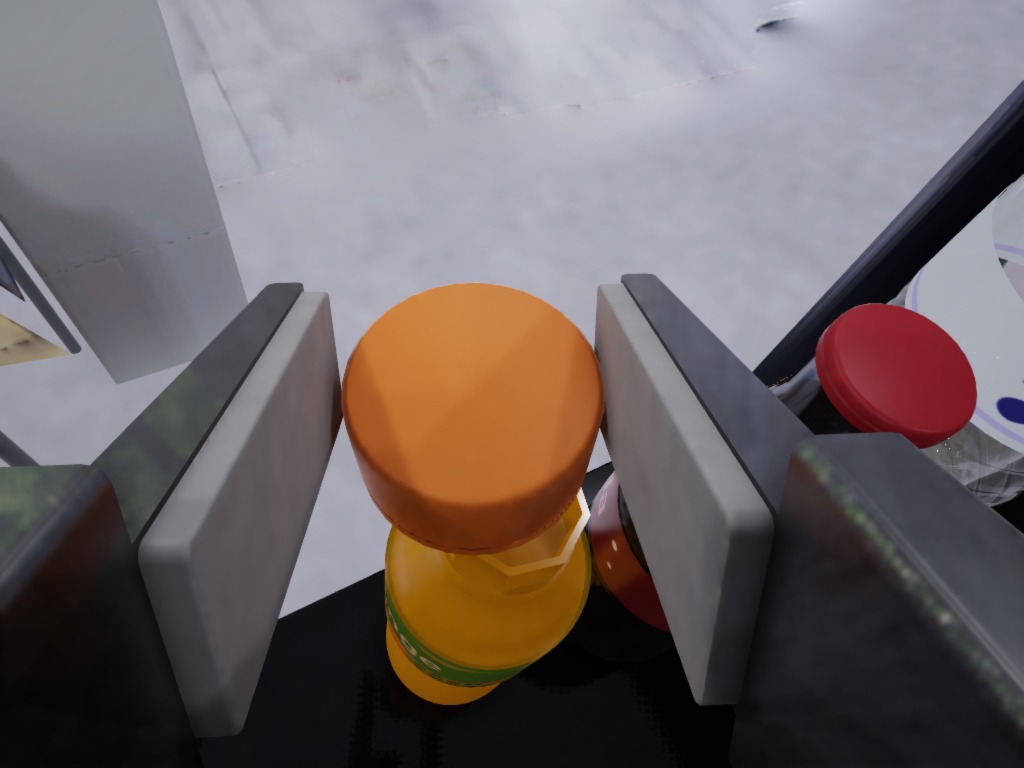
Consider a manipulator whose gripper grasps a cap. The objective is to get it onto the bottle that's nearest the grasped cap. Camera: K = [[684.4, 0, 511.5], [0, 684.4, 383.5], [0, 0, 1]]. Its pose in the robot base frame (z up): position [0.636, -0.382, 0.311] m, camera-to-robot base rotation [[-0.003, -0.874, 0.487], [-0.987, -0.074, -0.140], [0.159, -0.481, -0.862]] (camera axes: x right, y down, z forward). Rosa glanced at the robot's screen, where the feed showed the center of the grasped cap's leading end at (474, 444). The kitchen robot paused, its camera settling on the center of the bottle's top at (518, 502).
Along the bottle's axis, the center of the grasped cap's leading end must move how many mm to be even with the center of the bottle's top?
29.2 mm
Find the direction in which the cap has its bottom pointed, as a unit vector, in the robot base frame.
[-0.02, -0.11, -0.99]
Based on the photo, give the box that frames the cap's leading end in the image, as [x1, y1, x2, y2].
[359, 350, 587, 555]
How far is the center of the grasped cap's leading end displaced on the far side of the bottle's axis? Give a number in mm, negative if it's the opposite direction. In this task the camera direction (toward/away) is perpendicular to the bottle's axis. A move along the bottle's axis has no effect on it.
-5.8
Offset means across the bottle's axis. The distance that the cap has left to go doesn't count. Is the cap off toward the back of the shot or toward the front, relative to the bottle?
Toward the front
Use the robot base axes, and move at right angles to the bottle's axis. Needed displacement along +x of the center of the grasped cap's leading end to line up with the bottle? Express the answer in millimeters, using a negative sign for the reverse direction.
2.0
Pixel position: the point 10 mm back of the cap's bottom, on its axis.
(474, 410)
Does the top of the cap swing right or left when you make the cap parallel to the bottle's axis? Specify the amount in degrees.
6.7° right
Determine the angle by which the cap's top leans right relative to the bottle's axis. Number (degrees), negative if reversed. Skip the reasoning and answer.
-6.7
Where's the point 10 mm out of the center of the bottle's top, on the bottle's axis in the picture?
(528, 482)
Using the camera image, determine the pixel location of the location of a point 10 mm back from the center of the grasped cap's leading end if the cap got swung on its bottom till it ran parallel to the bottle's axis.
(483, 413)
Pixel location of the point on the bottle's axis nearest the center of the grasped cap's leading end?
(552, 436)
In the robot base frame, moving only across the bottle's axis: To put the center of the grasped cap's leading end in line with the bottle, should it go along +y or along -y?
-y
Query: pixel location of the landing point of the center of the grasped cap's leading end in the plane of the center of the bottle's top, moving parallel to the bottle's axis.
(456, 510)
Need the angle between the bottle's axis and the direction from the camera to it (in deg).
21.5
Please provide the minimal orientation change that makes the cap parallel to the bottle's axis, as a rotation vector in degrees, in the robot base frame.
[7, -1, 0]
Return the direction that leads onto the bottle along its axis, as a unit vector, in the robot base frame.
[0.00, 0.00, -1.00]
